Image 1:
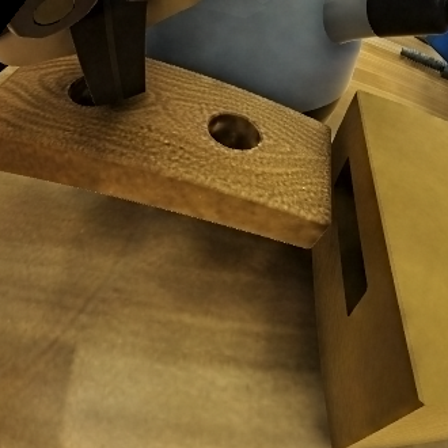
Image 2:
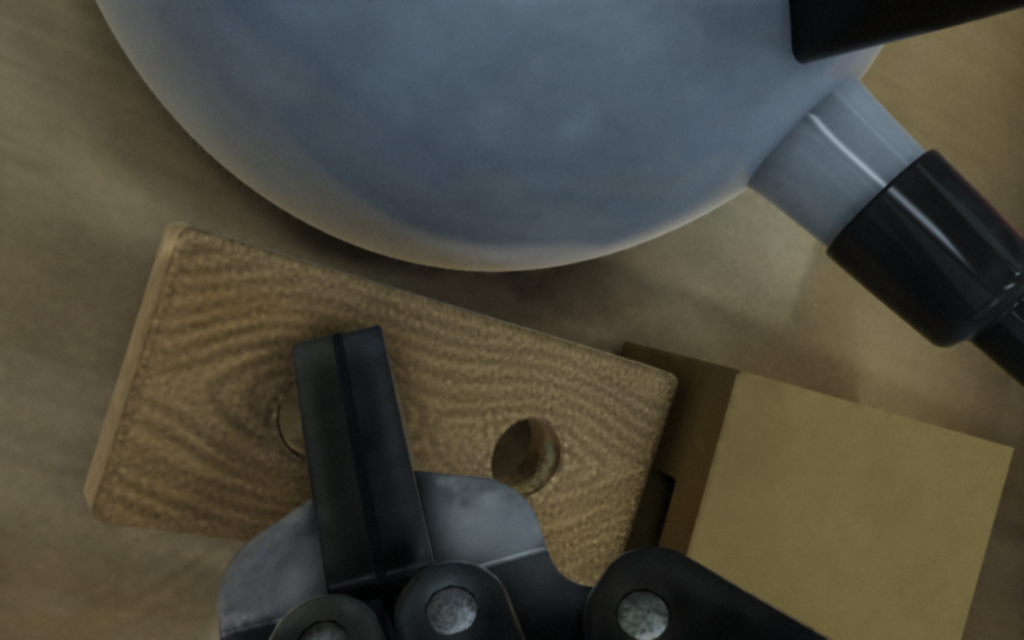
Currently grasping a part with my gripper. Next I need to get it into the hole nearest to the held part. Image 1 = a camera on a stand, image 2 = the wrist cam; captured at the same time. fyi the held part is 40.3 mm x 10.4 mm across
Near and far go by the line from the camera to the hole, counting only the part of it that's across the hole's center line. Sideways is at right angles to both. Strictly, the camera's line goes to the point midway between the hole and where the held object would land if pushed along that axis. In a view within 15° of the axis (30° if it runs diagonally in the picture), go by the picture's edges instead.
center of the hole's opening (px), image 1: [346, 226]
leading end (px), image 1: [322, 181]
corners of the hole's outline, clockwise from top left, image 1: [348, 154], [368, 288], [347, 318], [333, 186]
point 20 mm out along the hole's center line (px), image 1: [259, 213]
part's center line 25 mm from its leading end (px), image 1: [233, 148]
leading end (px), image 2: [630, 475]
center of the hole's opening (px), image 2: [630, 581]
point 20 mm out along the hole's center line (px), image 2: [531, 563]
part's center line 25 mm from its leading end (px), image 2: [519, 451]
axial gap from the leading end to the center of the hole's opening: 4.3 mm
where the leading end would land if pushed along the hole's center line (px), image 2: [650, 480]
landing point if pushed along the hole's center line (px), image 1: [337, 184]

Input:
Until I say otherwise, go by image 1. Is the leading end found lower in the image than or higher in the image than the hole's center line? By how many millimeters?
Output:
9.8 mm higher

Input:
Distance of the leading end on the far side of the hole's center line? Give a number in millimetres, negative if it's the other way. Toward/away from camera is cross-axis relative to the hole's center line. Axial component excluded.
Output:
+15.7

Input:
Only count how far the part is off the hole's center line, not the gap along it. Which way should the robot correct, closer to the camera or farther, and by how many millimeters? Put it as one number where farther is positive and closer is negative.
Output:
-15.7 mm

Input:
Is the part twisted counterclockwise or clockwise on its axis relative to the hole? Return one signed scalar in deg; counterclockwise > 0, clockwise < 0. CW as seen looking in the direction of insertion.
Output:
-2

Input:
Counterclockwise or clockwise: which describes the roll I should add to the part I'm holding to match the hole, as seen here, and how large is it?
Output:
Counterclockwise, 2°.

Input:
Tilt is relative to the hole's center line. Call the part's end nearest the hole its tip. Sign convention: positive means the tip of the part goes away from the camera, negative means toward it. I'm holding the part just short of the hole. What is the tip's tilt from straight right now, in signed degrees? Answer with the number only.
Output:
7

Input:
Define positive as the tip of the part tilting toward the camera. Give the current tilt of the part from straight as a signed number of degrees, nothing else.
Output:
-7

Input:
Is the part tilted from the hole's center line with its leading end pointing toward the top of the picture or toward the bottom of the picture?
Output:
down

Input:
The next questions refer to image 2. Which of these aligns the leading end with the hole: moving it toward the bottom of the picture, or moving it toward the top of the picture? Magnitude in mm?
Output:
18.5 mm down

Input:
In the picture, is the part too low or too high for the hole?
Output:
It's too high in the picture.
